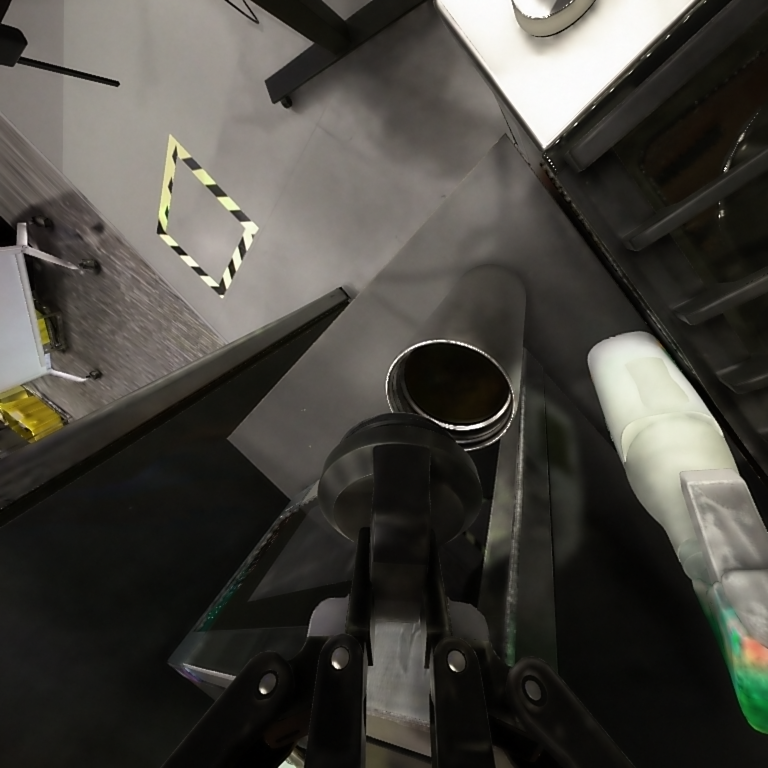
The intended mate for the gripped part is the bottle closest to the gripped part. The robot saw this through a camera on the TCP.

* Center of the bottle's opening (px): (445, 400)
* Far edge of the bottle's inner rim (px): (425, 441)
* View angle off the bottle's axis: 35 degrees
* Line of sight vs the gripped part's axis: 45 degrees
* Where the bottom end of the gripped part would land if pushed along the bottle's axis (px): (416, 422)
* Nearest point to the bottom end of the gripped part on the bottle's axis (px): (431, 434)
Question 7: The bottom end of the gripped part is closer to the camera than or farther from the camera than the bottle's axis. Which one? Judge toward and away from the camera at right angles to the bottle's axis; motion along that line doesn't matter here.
Farther
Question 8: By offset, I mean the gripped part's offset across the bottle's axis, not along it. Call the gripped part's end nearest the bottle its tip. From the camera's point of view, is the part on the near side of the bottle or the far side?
The far side.
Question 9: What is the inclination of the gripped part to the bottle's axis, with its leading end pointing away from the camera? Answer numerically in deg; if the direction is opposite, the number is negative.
6
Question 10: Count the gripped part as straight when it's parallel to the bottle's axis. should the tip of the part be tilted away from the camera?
no
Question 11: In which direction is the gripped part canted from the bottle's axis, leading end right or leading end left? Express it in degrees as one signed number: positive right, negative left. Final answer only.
-19
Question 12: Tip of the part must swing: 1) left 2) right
2
